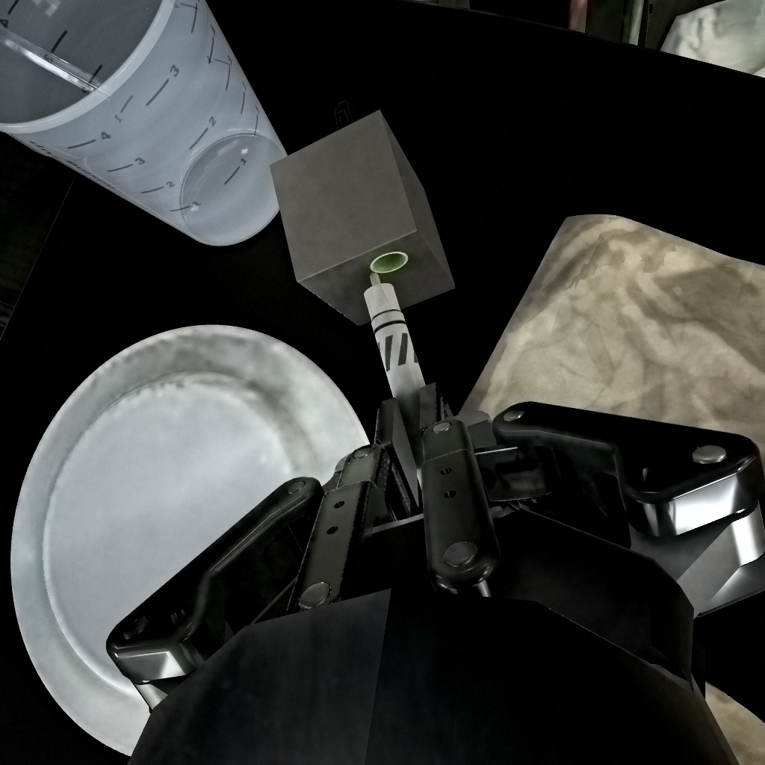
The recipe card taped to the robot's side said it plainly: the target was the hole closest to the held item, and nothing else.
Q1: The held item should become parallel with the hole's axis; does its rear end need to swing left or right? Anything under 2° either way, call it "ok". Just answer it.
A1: ok
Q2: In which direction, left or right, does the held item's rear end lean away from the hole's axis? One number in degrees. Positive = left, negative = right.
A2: -1.4
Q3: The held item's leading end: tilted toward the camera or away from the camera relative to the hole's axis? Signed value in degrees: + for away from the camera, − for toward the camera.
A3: -1.2
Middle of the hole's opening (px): (389, 262)
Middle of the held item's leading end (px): (373, 273)
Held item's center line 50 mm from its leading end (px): (412, 401)
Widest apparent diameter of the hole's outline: 34 px
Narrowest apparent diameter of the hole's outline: 16 px
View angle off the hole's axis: 62.4°
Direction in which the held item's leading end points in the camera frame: [-0.27, -0.93, 0.26]
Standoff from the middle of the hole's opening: 2.1 mm
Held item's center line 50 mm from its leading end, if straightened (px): (408, 401)
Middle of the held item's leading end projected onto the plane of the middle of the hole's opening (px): (371, 267)
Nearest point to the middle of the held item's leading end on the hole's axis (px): (390, 267)
